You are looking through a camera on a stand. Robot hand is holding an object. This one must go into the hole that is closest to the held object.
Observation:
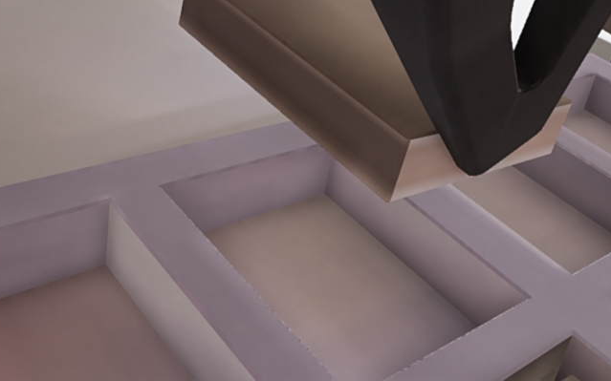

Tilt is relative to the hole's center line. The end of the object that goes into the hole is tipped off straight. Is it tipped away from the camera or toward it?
toward
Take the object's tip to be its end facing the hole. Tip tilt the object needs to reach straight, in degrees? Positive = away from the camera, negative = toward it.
+2°
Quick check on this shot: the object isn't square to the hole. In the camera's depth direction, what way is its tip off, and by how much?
Toward the camera, 2°
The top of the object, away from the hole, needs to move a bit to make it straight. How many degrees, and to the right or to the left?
5° to the left
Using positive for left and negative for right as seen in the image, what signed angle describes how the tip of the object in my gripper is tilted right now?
5°
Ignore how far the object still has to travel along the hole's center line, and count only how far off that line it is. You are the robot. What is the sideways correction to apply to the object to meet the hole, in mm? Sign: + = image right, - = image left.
+2 mm
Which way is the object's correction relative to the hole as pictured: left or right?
Right
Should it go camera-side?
No.
